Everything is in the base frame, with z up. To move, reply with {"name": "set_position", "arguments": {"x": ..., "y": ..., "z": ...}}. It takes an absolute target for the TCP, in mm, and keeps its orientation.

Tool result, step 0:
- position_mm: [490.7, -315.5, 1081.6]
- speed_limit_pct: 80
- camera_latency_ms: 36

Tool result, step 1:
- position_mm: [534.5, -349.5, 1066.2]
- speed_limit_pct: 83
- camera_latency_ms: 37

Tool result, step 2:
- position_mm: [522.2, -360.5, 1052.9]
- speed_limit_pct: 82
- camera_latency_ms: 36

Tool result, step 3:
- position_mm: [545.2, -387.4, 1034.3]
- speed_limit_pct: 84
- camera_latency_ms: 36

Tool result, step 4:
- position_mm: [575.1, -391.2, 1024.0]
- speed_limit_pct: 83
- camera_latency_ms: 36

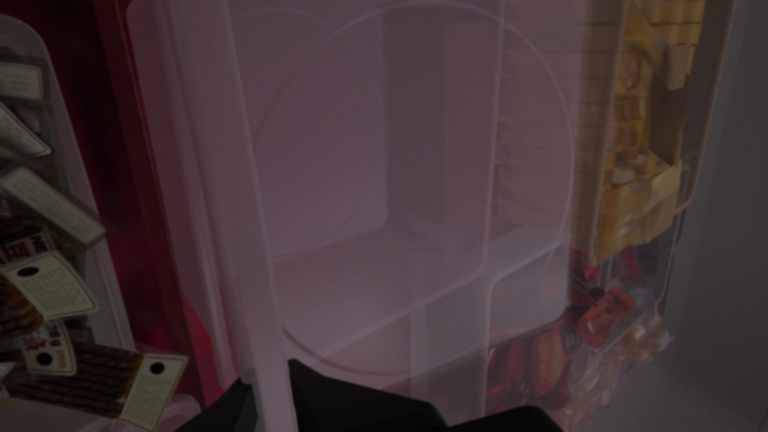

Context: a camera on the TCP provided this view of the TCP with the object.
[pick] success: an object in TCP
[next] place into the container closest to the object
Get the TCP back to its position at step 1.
{"name": "set_position", "arguments": {"x": 534.5, "y": -349.5, "z": 1066.2}}

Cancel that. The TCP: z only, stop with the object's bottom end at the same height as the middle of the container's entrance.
{"name": "set_position", "arguments": {"x": 575.1, "y": -391.2, "z": 942.1}}
